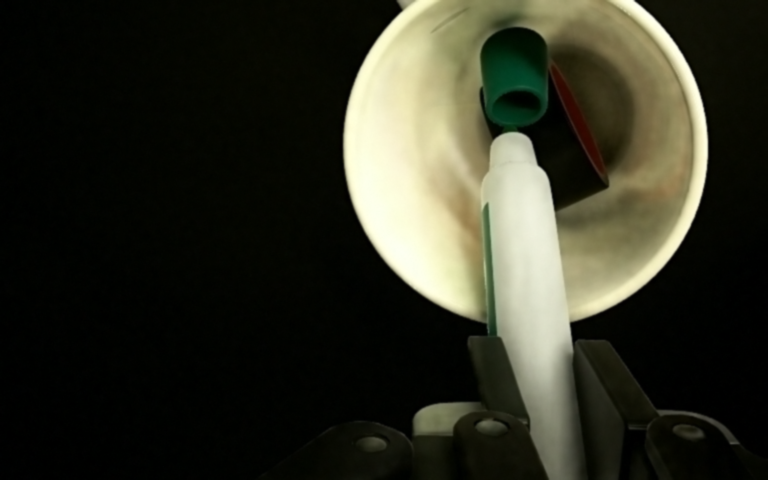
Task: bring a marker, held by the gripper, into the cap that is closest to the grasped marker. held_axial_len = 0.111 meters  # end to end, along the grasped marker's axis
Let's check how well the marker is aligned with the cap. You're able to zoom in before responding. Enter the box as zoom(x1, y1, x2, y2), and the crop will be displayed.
zoom(410, 40, 620, 250)
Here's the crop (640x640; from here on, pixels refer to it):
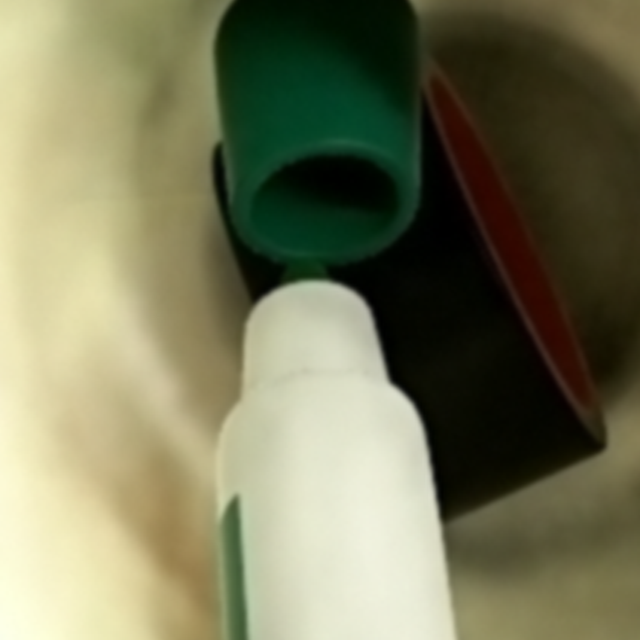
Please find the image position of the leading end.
[303, 270]
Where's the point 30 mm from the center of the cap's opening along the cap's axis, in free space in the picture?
[328, 473]
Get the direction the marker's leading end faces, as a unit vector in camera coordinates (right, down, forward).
[0.04, -0.76, 0.64]
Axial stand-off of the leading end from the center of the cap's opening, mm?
4 mm
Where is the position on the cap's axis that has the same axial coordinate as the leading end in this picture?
[325, 239]
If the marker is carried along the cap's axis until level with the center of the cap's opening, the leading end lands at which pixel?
[303, 239]
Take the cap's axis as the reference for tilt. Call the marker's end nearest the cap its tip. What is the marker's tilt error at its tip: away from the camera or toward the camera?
The tip is off by 5° away from the camera.
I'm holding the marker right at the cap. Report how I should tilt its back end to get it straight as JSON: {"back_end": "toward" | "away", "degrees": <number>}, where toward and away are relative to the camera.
{"back_end": "away", "degrees": 5}
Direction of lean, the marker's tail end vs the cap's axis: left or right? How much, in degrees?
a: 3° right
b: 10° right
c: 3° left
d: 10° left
a
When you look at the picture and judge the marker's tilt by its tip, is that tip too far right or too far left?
The tip is too far left.
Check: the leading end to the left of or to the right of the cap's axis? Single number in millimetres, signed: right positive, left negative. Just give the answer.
-2
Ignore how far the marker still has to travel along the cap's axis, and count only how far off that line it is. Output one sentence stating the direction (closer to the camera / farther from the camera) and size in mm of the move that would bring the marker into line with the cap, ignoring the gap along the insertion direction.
Move it 4 mm closer to the camera.
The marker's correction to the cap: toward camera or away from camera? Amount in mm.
Toward camera, 4 mm.
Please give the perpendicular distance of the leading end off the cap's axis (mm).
4 mm
